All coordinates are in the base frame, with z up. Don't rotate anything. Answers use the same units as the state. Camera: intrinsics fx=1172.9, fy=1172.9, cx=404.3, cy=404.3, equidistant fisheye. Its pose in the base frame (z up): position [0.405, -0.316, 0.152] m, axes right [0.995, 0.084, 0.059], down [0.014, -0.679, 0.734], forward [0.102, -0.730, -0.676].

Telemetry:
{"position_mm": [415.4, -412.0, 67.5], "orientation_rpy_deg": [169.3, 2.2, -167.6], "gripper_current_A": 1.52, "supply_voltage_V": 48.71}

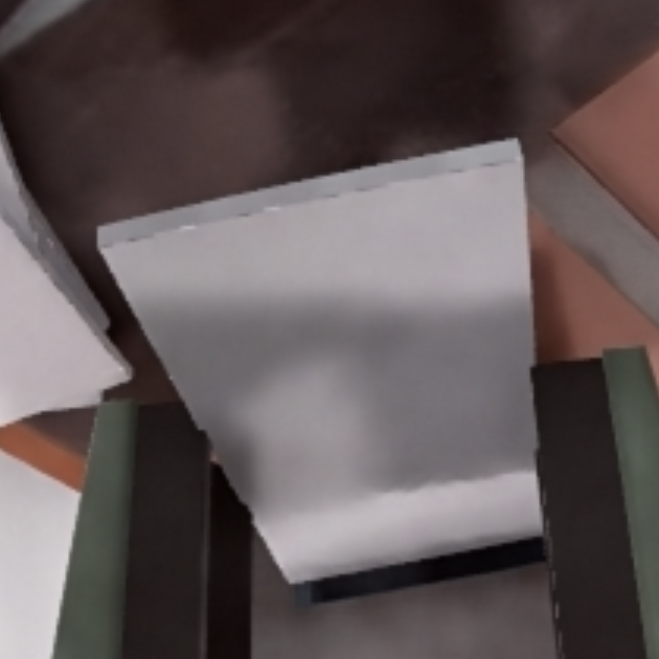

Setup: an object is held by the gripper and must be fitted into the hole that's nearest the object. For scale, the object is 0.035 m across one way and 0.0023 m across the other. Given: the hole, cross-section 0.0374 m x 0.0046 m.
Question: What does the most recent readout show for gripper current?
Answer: 1.52 A
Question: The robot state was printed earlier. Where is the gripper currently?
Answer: [415.4, -412.0, 67.5]
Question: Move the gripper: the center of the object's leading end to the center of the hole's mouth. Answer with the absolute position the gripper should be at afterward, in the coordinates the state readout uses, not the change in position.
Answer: [419.4, -415.9, 67.1]
